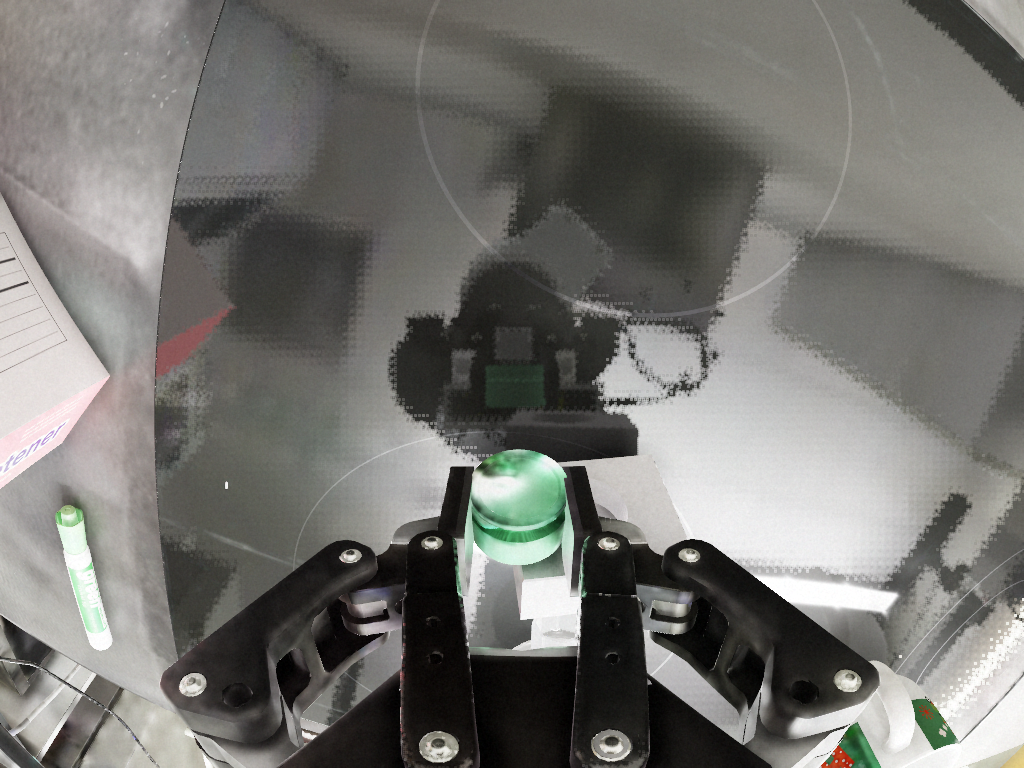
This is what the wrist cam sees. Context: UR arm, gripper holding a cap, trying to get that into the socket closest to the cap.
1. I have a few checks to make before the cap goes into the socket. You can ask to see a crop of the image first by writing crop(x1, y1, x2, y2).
crop(330, 310, 750, 730)
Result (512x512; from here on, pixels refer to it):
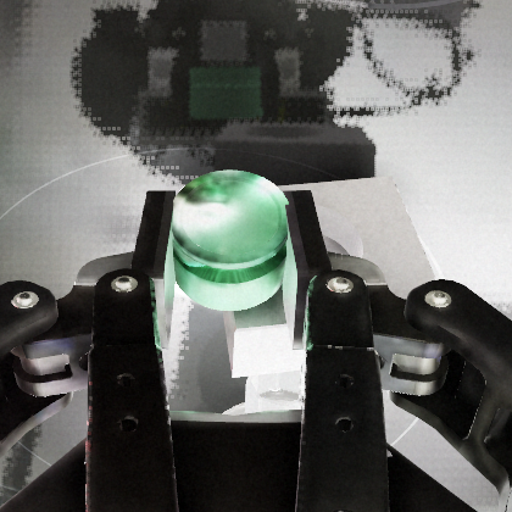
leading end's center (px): (229, 262)
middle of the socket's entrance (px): (306, 244)
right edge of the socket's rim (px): (363, 248)
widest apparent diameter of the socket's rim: 113 px
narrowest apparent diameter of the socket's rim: 85 px
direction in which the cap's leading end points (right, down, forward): [0.01, 0.77, 0.63]
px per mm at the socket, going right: 3.6
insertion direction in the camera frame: [-0.01, 0.81, 0.59]
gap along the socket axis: 4 mm
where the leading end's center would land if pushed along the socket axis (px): (229, 272)
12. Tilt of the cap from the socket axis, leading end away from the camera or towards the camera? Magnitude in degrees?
away, 3 degrees
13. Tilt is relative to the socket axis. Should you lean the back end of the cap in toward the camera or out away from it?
away
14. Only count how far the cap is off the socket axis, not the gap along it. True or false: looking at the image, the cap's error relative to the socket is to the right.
False
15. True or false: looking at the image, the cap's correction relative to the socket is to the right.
True
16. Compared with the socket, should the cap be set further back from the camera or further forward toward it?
Further back
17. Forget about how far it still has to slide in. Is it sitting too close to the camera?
Yes
